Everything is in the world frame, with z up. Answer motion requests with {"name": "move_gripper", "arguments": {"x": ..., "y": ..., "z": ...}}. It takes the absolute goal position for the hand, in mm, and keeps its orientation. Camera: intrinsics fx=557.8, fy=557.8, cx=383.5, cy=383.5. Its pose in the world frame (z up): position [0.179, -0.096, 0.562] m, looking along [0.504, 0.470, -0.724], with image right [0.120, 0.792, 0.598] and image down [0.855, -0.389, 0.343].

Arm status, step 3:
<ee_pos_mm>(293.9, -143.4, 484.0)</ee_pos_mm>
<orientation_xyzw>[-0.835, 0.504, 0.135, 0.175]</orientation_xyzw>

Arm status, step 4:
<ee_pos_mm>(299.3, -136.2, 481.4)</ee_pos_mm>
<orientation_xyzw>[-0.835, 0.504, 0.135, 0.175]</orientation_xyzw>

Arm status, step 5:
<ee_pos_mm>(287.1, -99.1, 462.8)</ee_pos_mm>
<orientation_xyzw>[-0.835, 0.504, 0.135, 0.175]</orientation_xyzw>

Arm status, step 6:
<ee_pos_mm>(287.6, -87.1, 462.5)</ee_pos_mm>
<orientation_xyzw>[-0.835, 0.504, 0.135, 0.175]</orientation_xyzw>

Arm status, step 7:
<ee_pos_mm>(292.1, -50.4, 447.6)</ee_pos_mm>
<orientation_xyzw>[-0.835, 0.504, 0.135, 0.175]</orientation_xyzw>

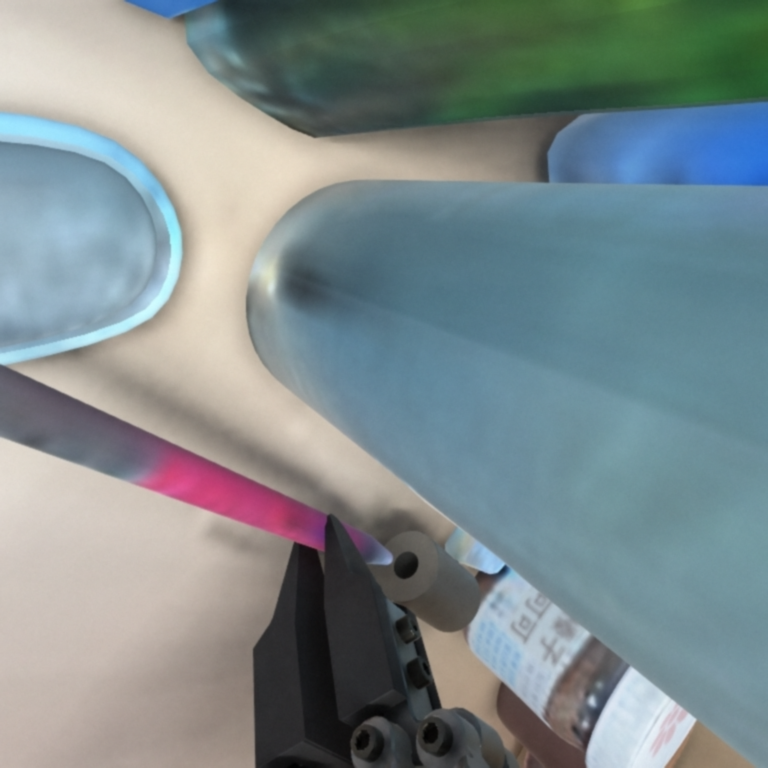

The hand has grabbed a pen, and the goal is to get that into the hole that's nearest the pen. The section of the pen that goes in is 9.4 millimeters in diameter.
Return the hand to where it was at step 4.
{"name": "move_gripper", "arguments": {"x": 299.3, "y": -136.2, "z": 481.4}}
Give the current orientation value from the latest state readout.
[-0.835, 0.504, 0.135, 0.175]
